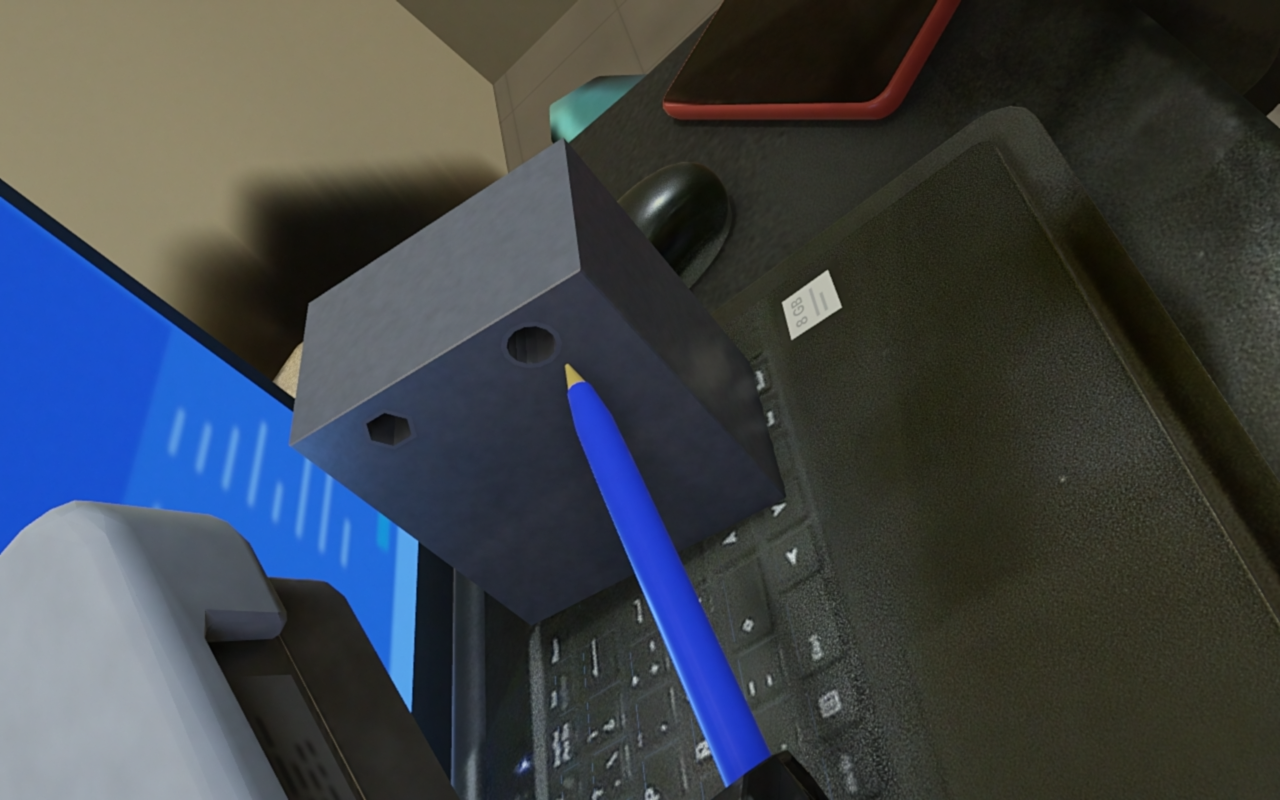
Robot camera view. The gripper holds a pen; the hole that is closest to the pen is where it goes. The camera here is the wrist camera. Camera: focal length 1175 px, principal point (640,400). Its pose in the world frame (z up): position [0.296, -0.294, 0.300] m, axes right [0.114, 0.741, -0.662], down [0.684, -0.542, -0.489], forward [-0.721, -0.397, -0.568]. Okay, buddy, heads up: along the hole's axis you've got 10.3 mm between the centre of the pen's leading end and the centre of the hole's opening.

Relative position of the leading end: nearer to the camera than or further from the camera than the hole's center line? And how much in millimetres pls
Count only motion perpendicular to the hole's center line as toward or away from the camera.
Nearer, 1.7 mm
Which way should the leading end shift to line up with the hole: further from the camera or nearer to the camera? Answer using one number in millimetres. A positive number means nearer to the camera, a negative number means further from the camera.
-1.7
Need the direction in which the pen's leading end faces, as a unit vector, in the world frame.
[-0.98, -0.19, 0.08]
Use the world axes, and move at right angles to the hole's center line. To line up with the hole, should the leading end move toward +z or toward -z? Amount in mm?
+z, 4.0 mm
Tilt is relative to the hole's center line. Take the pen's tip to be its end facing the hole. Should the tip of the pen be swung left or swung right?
It should be swung right.
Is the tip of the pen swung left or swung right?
It's swung left.
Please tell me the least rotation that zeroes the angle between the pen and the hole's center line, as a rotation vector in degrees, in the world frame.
[0, -5, -11]
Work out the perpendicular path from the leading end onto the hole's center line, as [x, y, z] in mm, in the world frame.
[0.0, -7.1, 4.0]
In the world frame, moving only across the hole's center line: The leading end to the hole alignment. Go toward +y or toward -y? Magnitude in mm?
-y, 7.1 mm
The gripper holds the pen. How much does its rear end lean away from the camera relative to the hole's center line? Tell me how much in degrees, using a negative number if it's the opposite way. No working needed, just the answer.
-4
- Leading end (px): (567,365)
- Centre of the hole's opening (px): (531,345)
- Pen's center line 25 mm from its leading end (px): (597,433)
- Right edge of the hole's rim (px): (556,343)
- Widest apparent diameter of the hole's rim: 49 px
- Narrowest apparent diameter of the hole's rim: 37 px
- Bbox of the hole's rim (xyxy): [506, 326, 555, 363]
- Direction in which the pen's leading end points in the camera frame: [-0.30, -0.61, 0.73]
